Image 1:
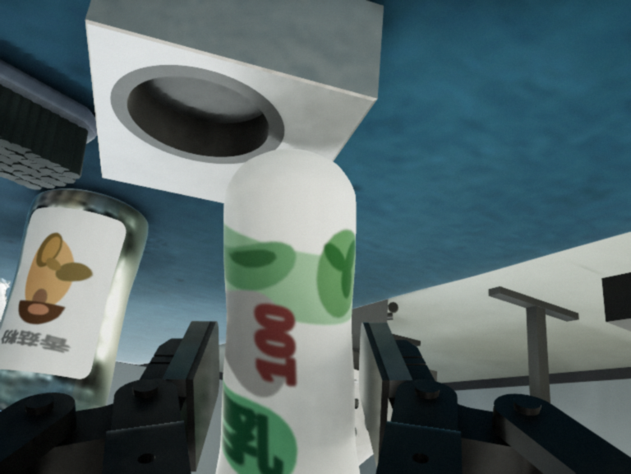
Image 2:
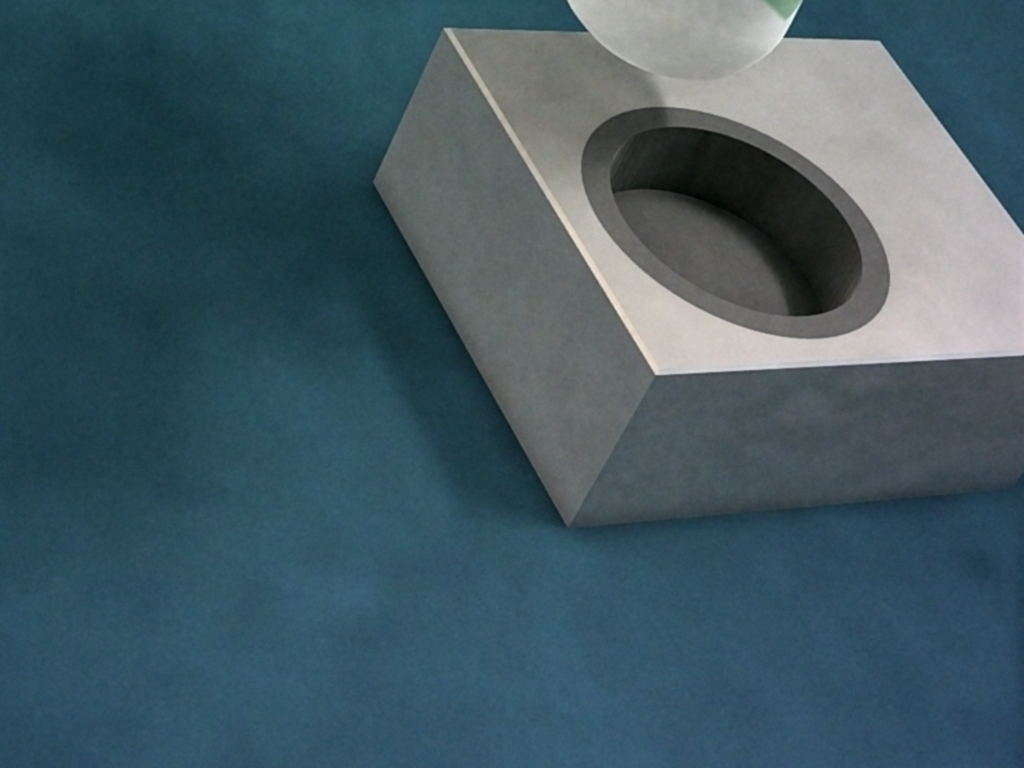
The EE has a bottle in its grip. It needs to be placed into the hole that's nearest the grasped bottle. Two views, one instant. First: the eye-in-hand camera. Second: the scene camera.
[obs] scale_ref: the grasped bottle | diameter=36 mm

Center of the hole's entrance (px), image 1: (199, 121)
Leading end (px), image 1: (290, 160)
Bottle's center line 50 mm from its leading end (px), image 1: (289, 341)
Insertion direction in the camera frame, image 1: [0.10, -0.92, 0.37]
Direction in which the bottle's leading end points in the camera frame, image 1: [0.00, -0.98, 0.21]
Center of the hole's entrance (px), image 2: (737, 218)
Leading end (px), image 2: (640, 45)
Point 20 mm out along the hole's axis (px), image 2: (796, 116)
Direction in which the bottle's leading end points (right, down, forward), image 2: [-0.41, 0.79, 0.46]
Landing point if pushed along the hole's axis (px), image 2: (612, 99)
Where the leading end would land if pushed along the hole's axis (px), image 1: (294, 128)
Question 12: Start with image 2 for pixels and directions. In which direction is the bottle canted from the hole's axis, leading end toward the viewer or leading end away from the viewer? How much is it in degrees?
Toward, 11°
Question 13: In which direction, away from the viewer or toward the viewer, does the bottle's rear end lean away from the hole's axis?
Away
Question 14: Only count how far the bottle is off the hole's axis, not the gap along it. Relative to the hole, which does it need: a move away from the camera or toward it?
toward
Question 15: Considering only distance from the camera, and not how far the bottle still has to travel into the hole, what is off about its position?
It is too far from the camera
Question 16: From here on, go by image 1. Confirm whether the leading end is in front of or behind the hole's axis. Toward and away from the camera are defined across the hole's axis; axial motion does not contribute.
In front
